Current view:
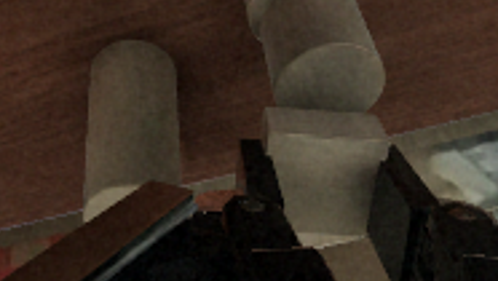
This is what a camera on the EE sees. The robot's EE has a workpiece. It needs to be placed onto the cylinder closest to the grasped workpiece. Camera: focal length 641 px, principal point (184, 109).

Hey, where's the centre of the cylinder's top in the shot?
(329, 89)
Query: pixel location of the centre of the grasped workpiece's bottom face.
(311, 157)
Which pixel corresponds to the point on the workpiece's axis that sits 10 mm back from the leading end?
(317, 177)
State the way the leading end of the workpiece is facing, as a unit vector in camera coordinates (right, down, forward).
[0.03, -0.46, 0.89]
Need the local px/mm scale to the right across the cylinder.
3.9
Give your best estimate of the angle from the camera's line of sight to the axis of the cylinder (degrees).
42°
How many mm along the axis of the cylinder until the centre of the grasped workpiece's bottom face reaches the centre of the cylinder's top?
7.3 mm
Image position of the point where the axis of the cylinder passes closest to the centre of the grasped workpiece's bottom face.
(335, 108)
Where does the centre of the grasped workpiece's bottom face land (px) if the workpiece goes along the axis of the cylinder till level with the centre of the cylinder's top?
(307, 138)
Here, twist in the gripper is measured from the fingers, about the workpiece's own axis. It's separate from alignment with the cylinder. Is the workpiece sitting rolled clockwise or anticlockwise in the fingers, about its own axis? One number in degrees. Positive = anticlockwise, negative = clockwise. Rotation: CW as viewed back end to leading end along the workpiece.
-2
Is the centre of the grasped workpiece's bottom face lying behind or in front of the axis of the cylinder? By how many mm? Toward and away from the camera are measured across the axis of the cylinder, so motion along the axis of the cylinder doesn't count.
Behind, 15.6 mm
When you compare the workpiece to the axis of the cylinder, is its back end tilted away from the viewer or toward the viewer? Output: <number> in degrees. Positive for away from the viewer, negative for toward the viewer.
-15
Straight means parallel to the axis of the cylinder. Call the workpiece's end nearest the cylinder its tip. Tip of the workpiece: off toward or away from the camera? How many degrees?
Away, 15°
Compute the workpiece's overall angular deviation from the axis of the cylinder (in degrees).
15°
